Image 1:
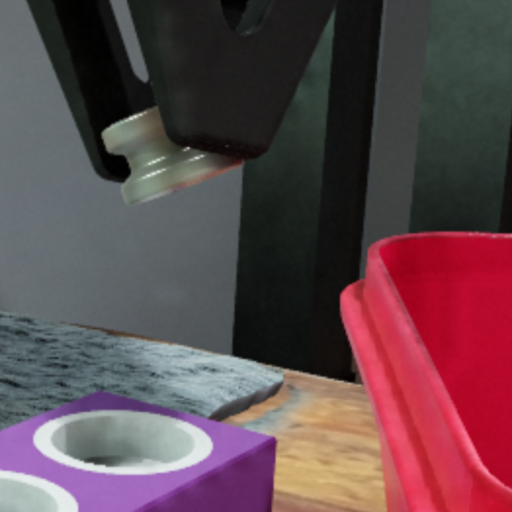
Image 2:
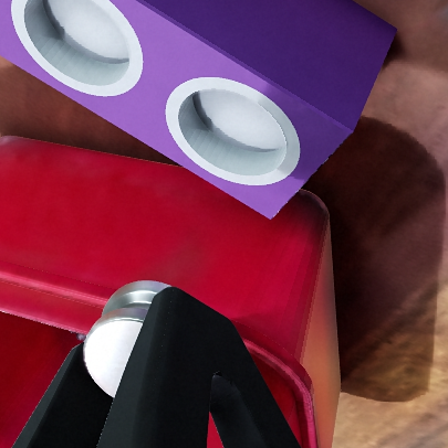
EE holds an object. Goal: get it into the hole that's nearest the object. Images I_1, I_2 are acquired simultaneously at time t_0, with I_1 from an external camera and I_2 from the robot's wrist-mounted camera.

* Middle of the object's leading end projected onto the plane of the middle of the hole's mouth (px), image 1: (172, 441)
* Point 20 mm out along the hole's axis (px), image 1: (127, 306)
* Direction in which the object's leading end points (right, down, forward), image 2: [0.23, -0.46, 0.86]
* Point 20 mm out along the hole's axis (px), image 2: (186, 215)
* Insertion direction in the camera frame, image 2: [0.39, -0.74, 0.55]
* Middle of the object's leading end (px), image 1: (185, 185)
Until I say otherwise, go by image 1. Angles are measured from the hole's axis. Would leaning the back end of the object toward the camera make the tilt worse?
No
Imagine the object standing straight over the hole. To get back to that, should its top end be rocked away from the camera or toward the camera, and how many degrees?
Toward the camera, 13 degrees.
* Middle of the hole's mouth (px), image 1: (122, 440)
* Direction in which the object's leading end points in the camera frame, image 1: [0.34, 0.94, 0.04]
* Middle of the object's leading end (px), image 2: (155, 324)
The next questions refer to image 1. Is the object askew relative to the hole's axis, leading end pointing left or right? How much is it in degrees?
Right, 22 deg
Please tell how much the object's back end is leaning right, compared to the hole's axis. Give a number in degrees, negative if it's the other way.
-22
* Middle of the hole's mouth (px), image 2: (231, 134)
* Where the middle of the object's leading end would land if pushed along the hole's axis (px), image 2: (240, 163)
